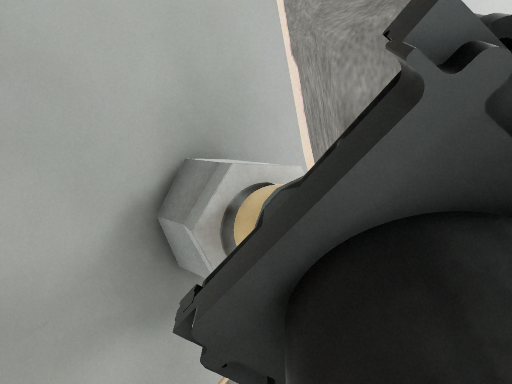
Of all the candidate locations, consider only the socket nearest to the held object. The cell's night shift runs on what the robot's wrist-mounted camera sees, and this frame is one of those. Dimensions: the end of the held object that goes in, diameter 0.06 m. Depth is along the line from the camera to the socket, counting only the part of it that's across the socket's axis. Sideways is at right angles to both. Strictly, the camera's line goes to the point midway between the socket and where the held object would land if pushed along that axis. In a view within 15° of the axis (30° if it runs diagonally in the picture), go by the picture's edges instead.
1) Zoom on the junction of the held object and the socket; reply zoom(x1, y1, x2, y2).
zoom(170, 130, 350, 310)
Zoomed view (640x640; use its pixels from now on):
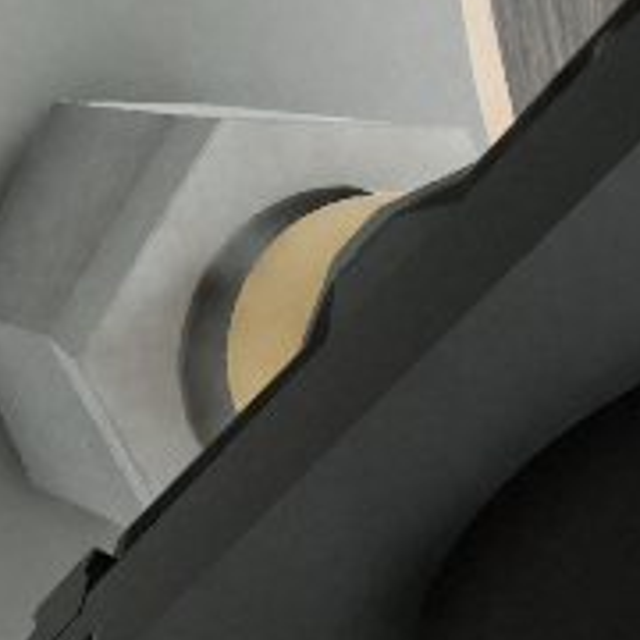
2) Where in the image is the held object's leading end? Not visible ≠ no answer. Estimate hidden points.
(366, 344)
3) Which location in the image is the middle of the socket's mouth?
(338, 352)
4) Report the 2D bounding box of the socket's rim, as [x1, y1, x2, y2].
[179, 186, 483, 515]
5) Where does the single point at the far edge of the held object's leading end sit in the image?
(483, 395)
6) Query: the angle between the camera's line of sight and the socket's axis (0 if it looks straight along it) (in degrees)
27
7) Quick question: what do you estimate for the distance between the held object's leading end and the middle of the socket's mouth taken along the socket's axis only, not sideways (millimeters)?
5.8
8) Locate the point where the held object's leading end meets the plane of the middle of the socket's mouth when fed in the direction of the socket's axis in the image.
(353, 339)
